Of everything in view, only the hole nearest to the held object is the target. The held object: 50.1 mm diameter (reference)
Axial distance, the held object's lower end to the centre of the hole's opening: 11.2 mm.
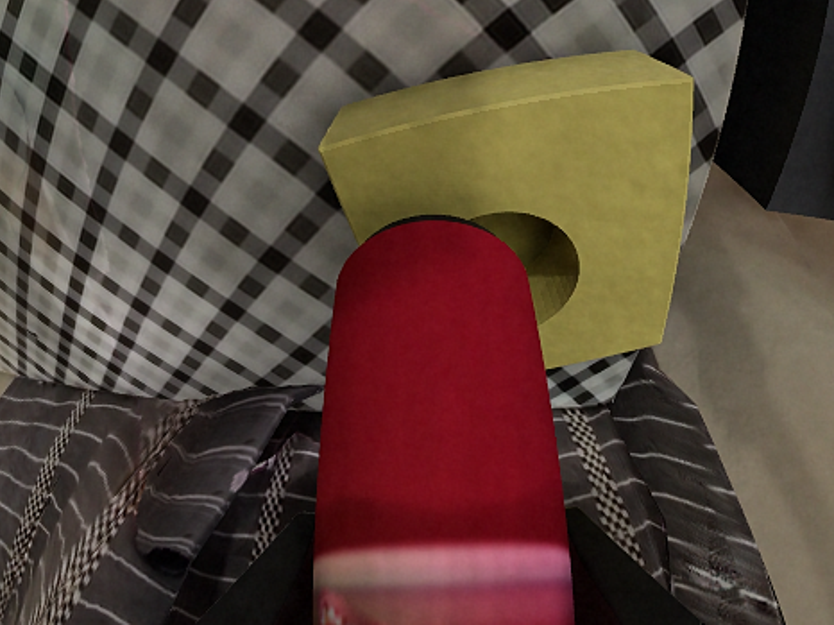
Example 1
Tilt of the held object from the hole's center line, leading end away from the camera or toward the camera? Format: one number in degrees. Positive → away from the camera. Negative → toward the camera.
-1.4
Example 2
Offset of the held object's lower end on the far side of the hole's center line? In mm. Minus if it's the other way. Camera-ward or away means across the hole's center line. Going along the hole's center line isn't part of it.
-13
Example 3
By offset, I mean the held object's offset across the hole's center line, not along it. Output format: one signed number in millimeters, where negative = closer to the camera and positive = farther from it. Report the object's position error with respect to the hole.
-13
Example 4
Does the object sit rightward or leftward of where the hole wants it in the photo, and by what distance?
Leftward, 20 mm
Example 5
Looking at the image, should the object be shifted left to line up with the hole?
No
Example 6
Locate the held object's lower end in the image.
(432, 281)
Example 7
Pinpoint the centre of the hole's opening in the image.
(500, 282)
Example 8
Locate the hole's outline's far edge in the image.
(503, 336)
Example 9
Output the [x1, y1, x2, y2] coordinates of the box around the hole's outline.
[419, 212, 579, 337]
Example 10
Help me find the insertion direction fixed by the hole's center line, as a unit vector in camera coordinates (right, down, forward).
[-0.01, -0.65, 0.76]
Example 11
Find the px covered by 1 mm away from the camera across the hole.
2.4
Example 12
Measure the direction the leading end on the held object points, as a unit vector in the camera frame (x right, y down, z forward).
[-0.02, -0.67, 0.75]
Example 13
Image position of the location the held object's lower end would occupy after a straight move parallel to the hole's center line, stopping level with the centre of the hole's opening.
(431, 256)
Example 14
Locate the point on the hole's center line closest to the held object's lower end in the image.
(506, 307)
